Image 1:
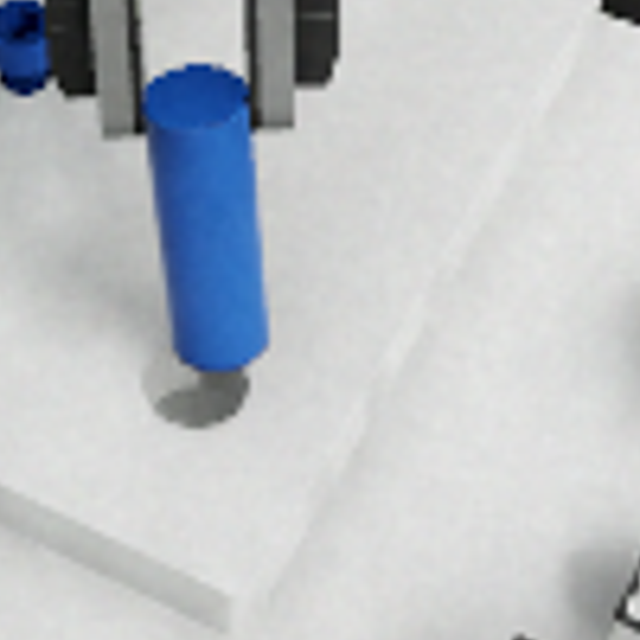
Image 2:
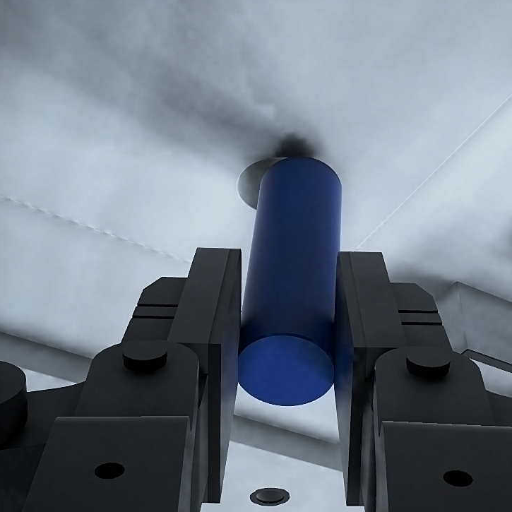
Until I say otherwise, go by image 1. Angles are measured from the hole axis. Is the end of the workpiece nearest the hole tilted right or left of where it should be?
right
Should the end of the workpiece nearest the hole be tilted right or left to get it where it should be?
left
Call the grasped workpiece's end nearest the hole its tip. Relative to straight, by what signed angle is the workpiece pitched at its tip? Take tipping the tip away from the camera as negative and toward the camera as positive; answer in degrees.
+11.5°
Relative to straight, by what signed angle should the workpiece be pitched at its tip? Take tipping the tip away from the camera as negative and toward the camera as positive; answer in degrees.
-11.5°
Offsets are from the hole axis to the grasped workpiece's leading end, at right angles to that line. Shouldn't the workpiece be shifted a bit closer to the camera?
Yes
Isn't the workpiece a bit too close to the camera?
No
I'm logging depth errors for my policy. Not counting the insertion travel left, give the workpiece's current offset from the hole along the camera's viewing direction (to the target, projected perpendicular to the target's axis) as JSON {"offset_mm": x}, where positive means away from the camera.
{"offset_mm": 5.0}
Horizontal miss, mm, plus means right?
3.9 mm
